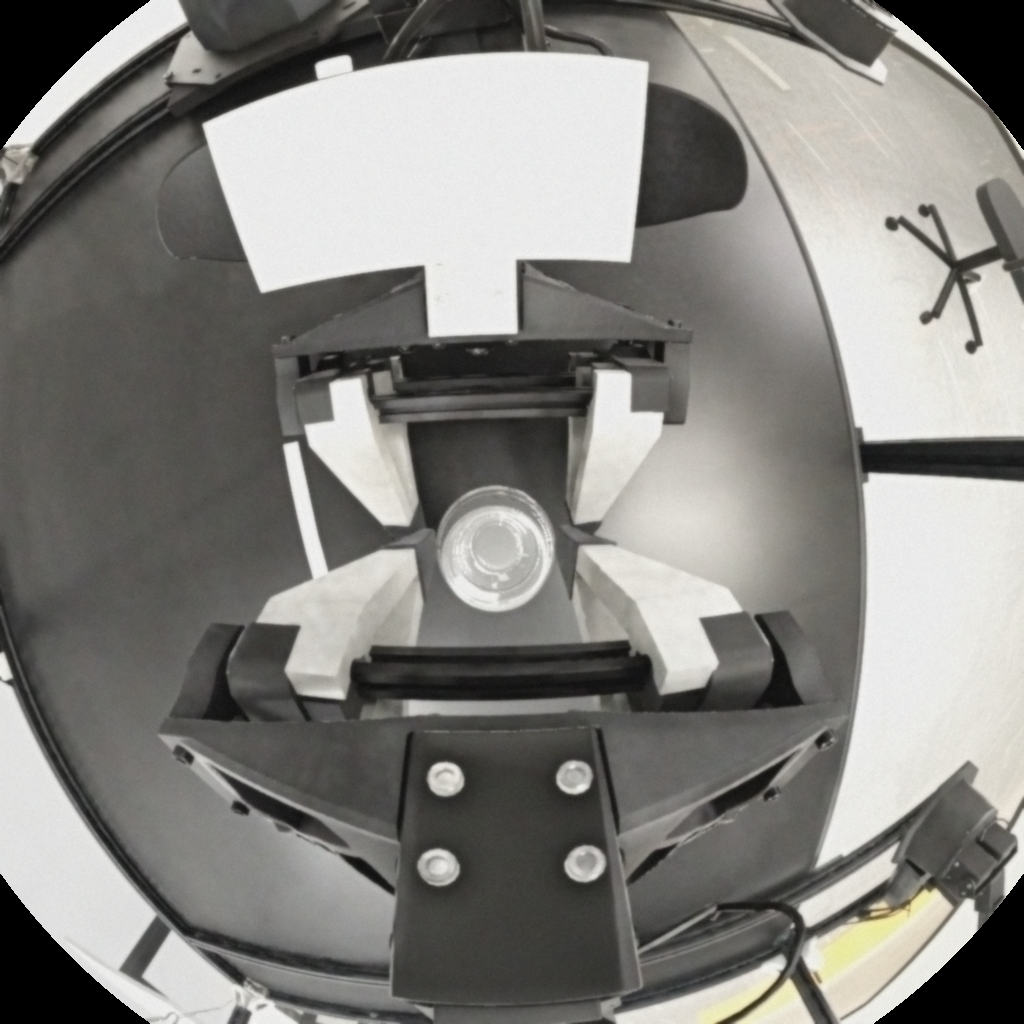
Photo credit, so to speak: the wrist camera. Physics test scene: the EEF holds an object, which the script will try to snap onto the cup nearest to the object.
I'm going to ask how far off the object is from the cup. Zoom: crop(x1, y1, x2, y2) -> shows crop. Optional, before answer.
crop(370, 430, 620, 680)
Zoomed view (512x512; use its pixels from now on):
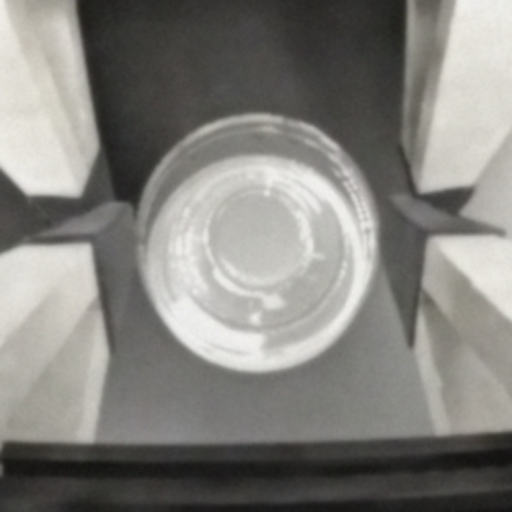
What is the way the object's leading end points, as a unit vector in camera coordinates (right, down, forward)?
[-0.04, -0.05, 1.00]
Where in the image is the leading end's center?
(257, 241)
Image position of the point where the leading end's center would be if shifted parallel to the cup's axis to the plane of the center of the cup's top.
(257, 237)
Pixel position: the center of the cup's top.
(257, 267)
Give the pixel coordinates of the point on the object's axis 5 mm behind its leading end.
(257, 245)
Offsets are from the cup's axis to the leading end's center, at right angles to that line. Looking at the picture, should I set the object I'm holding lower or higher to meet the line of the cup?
lower
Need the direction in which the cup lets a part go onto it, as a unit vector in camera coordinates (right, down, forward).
[-0.02, -0.10, 1.00]
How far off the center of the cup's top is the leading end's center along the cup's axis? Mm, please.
Can't tell exactly when looking along the axis: probably 0 to 18 mm. A side view would help.
